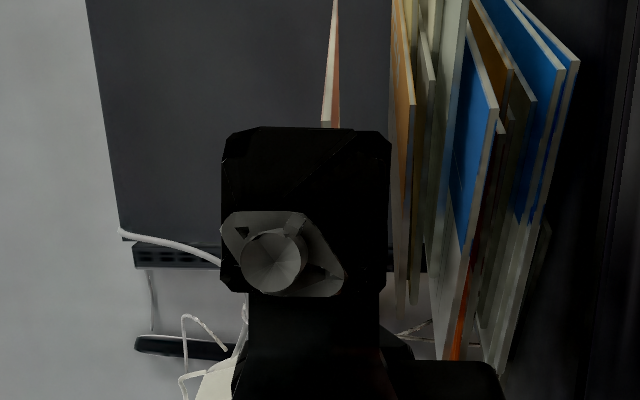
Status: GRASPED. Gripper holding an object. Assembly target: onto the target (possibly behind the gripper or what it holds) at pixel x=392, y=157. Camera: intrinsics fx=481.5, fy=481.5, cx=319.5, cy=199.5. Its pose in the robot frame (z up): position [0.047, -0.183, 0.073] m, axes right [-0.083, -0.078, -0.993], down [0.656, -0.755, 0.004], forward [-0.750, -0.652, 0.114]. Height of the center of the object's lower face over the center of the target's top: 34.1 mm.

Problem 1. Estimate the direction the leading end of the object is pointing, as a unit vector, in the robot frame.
[-0.05, -0.04, -1.00]
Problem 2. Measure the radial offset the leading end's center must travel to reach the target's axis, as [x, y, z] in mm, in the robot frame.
[-28.4, -5.0, 0.0]
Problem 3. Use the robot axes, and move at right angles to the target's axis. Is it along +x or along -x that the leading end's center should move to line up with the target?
-x
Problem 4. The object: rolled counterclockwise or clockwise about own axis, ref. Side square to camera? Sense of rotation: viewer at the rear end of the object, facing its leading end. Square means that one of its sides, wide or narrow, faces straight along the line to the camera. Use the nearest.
Clockwise
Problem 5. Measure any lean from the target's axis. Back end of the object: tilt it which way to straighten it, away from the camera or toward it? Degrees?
Away from the camera, 4°
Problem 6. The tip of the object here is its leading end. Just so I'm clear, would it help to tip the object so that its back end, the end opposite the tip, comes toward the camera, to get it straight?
No
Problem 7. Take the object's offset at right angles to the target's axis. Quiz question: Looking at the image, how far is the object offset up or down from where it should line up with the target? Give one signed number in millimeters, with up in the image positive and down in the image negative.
-13.2 mm
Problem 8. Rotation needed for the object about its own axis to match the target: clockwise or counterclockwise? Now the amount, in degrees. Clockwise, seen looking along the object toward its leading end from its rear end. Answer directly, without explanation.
10° clockwise
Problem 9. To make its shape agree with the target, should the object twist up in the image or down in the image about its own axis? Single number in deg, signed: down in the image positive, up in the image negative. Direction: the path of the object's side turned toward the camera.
10
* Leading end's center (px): (338, 179)
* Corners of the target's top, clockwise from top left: (389, 37), (400, 213), (395, 320), (388, 128)
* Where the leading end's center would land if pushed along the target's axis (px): (393, 178)
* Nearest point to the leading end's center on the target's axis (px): (340, 158)
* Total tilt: 4°
